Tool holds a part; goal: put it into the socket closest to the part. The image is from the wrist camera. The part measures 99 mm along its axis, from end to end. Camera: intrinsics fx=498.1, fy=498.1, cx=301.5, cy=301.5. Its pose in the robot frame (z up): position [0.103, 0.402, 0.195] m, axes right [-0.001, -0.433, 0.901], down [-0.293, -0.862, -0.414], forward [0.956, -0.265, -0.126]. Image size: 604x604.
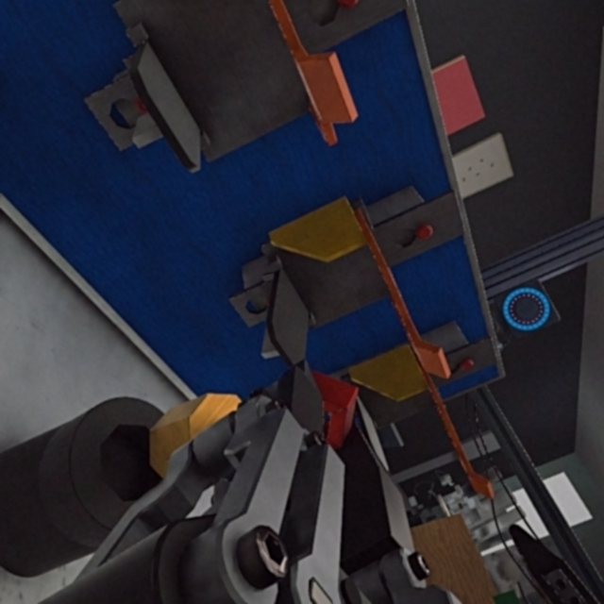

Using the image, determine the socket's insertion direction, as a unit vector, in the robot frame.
[0.34, -0.18, -0.92]
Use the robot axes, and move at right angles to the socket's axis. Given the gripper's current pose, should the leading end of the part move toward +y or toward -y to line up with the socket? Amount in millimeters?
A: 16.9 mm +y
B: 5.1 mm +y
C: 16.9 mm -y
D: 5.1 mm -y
B
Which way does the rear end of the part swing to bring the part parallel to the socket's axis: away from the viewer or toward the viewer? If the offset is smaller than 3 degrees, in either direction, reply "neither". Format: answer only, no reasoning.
Away
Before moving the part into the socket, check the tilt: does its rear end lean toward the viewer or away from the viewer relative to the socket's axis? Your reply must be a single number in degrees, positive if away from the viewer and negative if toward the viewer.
-11
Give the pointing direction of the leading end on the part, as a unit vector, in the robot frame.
[0.52, -0.17, -0.84]
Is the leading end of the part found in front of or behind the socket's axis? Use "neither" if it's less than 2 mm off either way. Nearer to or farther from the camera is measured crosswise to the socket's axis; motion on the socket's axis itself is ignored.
Behind
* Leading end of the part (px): (184, 446)
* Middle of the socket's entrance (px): (134, 461)
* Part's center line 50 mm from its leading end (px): (255, 426)
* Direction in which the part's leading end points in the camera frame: [-0.68, 0.34, 0.65]
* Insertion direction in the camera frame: [-0.76, 0.44, 0.49]
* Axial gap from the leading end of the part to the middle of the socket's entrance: 27.0 mm
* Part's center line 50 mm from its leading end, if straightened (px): (266, 408)
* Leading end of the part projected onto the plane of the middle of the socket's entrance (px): (146, 463)
